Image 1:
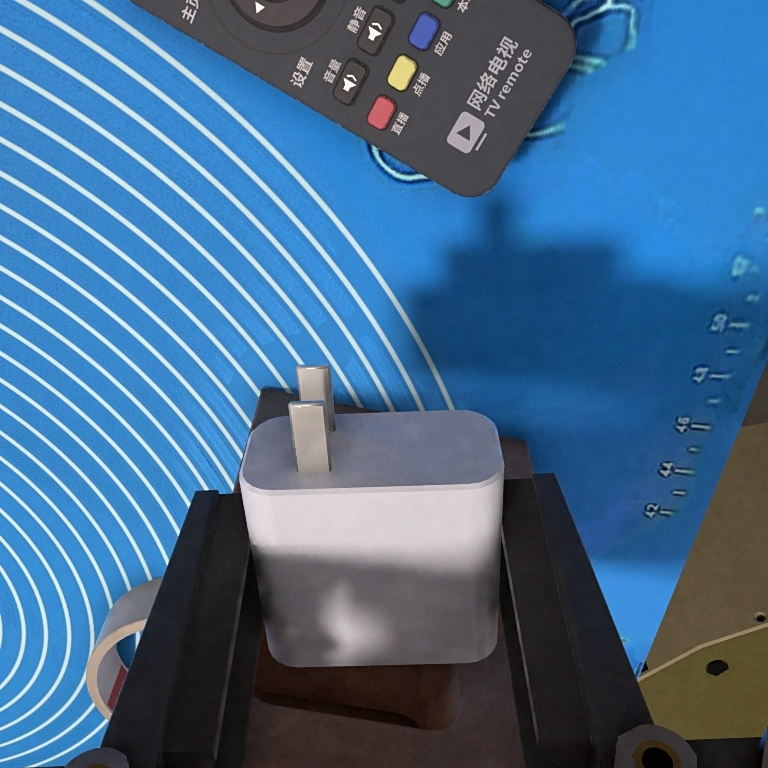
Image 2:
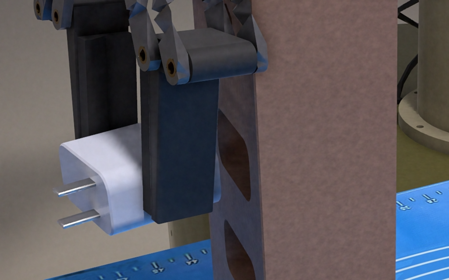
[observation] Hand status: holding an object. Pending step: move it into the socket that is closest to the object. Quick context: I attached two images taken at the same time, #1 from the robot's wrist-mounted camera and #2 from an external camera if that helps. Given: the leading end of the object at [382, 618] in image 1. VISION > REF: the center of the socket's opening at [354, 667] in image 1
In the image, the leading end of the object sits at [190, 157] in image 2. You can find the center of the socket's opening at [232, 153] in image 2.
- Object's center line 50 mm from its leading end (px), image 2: [72, 192]

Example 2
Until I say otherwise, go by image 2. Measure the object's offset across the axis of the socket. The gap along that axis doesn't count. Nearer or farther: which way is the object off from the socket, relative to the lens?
Farther
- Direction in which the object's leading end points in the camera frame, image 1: [0.05, 0.86, 0.52]

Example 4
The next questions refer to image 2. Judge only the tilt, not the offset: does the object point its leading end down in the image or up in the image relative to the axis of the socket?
Up

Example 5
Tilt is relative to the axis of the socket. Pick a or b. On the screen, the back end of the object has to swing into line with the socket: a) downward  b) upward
b
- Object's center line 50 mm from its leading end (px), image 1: [370, 426]

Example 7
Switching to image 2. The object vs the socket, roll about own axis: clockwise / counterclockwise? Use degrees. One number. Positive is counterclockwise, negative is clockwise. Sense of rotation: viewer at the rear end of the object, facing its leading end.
1
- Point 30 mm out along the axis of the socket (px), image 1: [385, 573]
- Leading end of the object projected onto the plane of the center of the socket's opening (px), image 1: [366, 669]
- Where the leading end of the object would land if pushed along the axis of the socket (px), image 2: [231, 151]

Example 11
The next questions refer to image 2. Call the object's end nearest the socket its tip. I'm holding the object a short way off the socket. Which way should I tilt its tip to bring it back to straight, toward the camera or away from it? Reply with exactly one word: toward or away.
toward

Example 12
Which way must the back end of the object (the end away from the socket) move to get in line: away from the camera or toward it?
Away from the camera
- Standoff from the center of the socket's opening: 17 mm
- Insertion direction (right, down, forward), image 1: [-0.23, 0.83, 0.51]

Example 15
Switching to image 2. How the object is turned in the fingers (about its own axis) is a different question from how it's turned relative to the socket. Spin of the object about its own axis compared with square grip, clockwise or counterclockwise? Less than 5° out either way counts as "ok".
ok

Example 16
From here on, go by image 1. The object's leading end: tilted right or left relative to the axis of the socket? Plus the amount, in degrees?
Right, 15°

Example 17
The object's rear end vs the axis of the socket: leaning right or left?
Left
